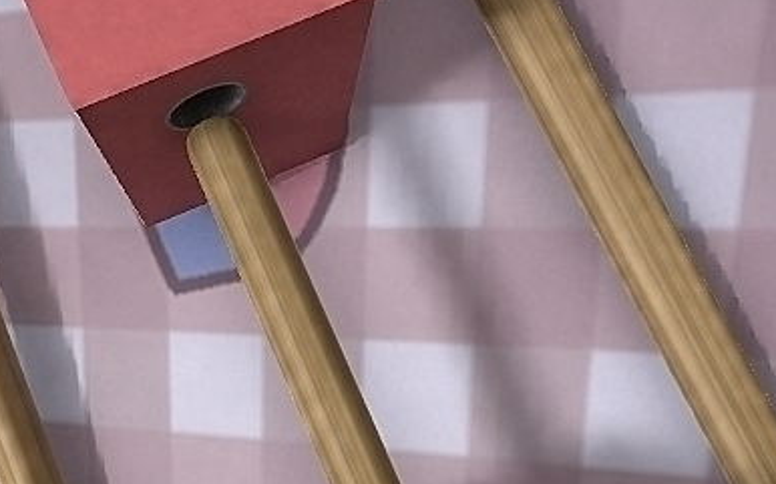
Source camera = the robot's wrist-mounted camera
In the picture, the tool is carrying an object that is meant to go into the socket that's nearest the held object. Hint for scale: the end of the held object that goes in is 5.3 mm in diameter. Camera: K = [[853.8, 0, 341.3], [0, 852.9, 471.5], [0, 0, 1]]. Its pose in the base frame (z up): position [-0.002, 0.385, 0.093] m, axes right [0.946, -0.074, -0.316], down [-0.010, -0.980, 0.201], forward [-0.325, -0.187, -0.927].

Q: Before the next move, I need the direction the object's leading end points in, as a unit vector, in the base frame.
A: [-0.34, 0.94, 0.01]

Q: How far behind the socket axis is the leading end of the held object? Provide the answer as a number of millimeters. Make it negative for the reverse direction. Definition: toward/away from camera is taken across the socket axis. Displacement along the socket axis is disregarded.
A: 3

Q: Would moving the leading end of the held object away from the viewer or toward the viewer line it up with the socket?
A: Toward

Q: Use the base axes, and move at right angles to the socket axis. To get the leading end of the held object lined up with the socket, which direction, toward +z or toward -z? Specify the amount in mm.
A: 3 mm +z

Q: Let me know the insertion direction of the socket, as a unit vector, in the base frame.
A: [-0.34, 0.94, 0.00]

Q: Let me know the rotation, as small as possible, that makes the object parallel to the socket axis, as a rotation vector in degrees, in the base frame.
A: [-1, 0, 0]

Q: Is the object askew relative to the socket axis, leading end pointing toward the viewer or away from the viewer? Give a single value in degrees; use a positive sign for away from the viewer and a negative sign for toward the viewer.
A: -1

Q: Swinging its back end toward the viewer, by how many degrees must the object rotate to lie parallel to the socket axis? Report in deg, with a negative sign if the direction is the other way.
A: 1

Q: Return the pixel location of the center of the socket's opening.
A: (207,107)

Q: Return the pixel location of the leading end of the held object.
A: (209,126)

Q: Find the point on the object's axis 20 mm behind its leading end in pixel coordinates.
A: (306,349)

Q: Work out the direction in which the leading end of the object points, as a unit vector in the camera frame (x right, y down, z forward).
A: [-0.40, -0.91, -0.08]

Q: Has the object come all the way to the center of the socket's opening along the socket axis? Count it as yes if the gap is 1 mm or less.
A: Yes

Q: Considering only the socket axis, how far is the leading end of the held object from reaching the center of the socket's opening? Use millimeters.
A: 0 mm

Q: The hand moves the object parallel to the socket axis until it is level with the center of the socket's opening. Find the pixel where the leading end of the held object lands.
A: (208,123)

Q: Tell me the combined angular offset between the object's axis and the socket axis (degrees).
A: 1
